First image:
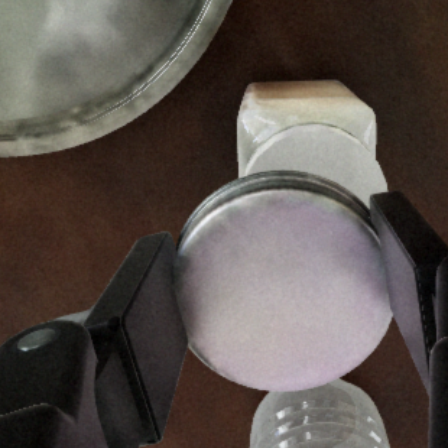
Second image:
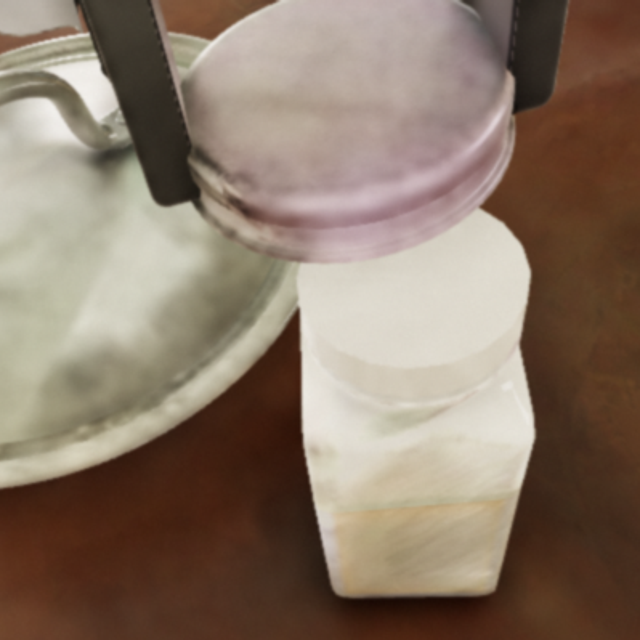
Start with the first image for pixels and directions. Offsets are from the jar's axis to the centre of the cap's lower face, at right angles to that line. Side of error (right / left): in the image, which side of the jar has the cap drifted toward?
Left
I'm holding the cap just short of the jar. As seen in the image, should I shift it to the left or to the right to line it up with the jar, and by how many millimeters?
To the right, 10.2 mm
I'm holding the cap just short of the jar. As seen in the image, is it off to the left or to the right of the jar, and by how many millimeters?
To the left, 10.2 mm
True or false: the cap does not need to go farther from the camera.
True
